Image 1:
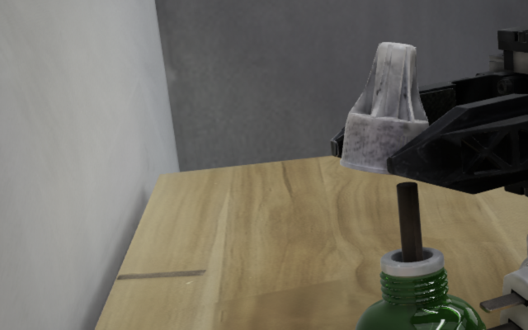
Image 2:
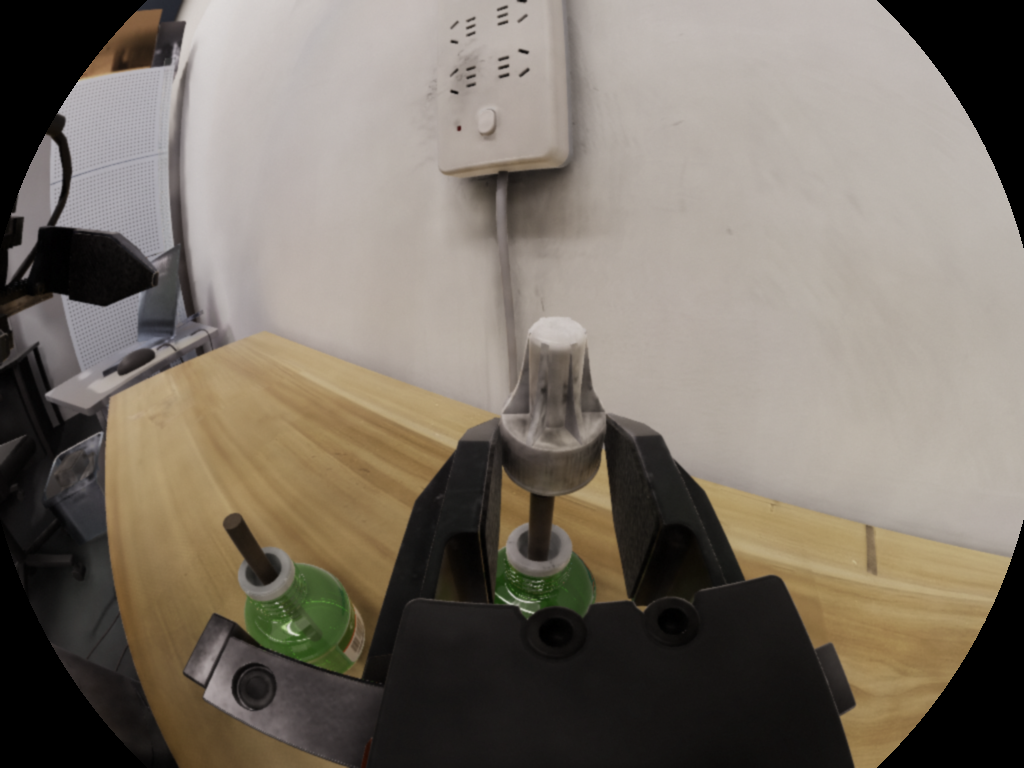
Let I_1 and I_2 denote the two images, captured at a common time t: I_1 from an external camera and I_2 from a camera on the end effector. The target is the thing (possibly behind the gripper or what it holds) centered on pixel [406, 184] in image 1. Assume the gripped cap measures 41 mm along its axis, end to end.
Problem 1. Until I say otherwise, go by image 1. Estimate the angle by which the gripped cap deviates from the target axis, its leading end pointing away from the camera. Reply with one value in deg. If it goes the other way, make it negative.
-6
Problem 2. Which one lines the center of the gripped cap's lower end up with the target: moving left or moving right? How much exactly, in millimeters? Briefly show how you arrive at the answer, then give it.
Leading end at (382, 169), target at (406, 184)
Gap along the axis ≈ 6.4 mm
Pushed straight on, it lands at (384, 187)
Its miss has a component of 22.9 px left
Scale that way ≈ 3.06 px/mm
Offset = 22.9 / 3.06 = 7.5 mm
So: 7.5 mm right
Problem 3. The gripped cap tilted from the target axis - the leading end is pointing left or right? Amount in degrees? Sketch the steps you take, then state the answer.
Leading end at (382, 169)
30 mm back along its center line: (393, 77)
If it were straight, that would be at (373, 78)
The difference has a component of 19.6 px right
At about 3.12 px/mm, that's 19.6 / 3.12 = 6.3 mm
Its rear end leans asin(6.3 / 30) = 12° that way, so its leading end points left
So: 12° left
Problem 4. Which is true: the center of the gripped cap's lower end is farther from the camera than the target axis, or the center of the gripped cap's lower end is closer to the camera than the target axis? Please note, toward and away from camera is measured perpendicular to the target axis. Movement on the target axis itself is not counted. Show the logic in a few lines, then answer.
Image 1: leading end at (382, 169), target at (406, 184)
Image 2: leading end at (551, 454), target at (542, 489)
Let g be the gap along the axis, d the offset away from image 1's camera, and s the offset to the right in image 1
s ≈ -7.5 mm
In image 1 it looks 5.6 mm out along the axis: 0.97 g + 0.24 d = 5.6
In image 2 it looks 1.6 mm across the axis (right is positive): 0.86 d - 0.5 s = 1.6
Solving: g = 6.4 mm, d = -2.5 mm
So: closer
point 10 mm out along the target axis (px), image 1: (404, 154)
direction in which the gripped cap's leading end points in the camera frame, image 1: [-0.11, 0.99, 0.12]
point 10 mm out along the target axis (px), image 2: (544, 461)
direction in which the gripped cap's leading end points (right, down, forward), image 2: [0.04, 0.77, 0.64]
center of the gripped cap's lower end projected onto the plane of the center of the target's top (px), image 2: (549, 472)
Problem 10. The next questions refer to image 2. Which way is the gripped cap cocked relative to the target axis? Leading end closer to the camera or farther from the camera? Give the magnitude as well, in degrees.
14° farther
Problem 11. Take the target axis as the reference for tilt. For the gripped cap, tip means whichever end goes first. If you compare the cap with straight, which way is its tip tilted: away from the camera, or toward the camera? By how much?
Away from the camera, 14 degrees
